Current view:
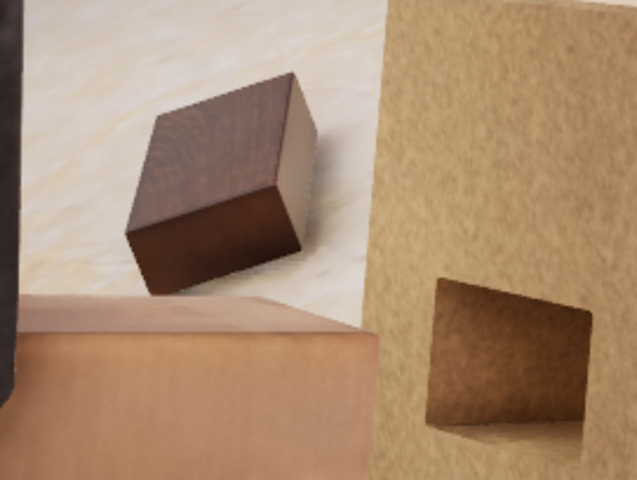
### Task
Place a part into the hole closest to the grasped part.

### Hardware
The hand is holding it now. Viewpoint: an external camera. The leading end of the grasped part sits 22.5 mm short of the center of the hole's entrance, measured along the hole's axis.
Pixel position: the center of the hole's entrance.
[506, 370]
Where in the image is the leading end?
[315, 391]
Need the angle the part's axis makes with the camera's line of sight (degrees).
63
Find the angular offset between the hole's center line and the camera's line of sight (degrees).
53
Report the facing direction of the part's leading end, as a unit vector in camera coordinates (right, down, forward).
[0.84, 0.07, 0.53]
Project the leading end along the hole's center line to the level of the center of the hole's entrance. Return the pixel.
[505, 386]
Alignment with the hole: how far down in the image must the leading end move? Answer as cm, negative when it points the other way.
-0.15
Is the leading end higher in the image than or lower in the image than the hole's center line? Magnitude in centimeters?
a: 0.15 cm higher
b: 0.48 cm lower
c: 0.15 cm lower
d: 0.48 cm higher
c
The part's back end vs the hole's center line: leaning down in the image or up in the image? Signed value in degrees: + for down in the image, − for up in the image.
-1
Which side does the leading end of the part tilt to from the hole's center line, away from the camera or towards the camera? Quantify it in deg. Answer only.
7° towards
